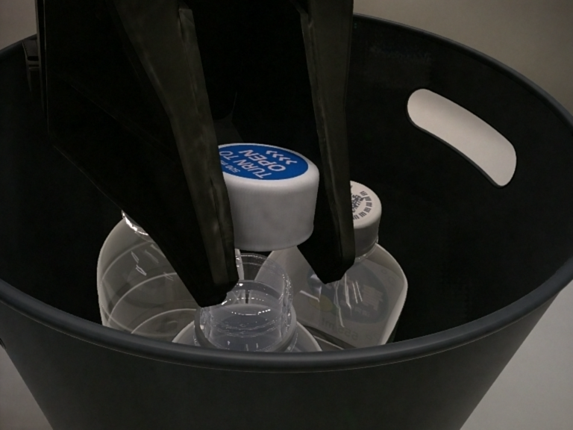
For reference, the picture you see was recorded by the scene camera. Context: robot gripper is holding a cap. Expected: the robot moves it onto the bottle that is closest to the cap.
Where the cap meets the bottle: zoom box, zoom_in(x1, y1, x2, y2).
zoom_in(110, 140, 400, 430)
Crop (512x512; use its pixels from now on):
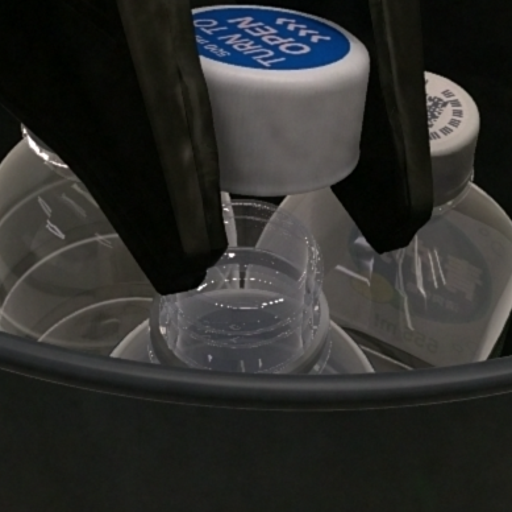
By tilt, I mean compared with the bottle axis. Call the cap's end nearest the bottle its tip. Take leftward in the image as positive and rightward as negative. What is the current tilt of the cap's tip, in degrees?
3°
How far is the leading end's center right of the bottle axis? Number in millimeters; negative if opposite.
+1.2
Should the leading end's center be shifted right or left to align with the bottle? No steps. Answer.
Left
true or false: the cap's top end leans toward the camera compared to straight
false
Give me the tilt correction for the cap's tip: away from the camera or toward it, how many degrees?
Away from the camera, 14°
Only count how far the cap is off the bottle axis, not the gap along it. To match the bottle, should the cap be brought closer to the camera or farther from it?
Farther
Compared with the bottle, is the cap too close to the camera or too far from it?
Too close
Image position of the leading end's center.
(253, 143)
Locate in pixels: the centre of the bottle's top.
(241, 249)
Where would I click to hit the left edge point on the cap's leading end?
(145, 135)
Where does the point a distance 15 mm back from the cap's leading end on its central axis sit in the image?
(261, 46)
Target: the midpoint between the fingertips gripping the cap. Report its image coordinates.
(326, 207)
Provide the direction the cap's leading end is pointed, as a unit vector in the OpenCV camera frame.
[-0.11, 0.90, 0.43]
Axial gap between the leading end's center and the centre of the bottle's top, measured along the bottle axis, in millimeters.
24.3 mm
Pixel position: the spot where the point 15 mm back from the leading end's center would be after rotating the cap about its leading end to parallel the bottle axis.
(255, 58)
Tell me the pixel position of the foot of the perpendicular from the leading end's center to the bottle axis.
(244, 134)
